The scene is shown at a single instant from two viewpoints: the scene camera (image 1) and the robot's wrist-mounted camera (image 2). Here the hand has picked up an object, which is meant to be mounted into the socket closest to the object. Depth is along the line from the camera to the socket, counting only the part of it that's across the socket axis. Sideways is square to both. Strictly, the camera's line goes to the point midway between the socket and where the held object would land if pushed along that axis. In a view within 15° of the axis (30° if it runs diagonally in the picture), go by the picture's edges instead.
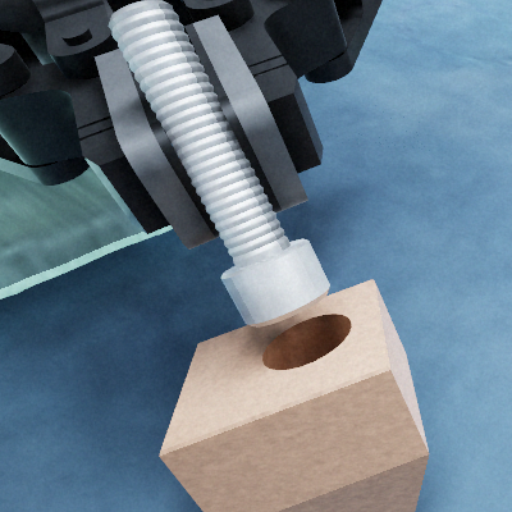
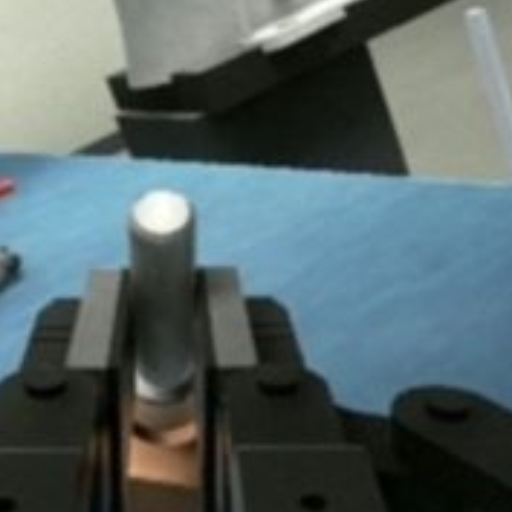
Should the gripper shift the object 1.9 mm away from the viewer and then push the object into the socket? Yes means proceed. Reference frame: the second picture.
No. Swing the object's rear end 11.9 degrees away from the viewer, pivoting on its leading end. Then make that move, and push it straight in.
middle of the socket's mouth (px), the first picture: [307, 340]
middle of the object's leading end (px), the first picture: [290, 308]
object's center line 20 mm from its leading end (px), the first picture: [235, 200]
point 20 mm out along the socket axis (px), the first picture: [254, 241]
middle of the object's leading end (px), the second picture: [165, 393]
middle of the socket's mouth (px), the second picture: [165, 408]
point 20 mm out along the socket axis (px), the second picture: [165, 329]
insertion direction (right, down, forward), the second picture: [-0.01, 0.80, 0.61]
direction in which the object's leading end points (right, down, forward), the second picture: [0.00, 0.65, 0.76]
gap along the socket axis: 6.1 mm
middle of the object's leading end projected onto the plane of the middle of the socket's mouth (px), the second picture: [165, 416]
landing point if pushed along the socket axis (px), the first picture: [305, 336]
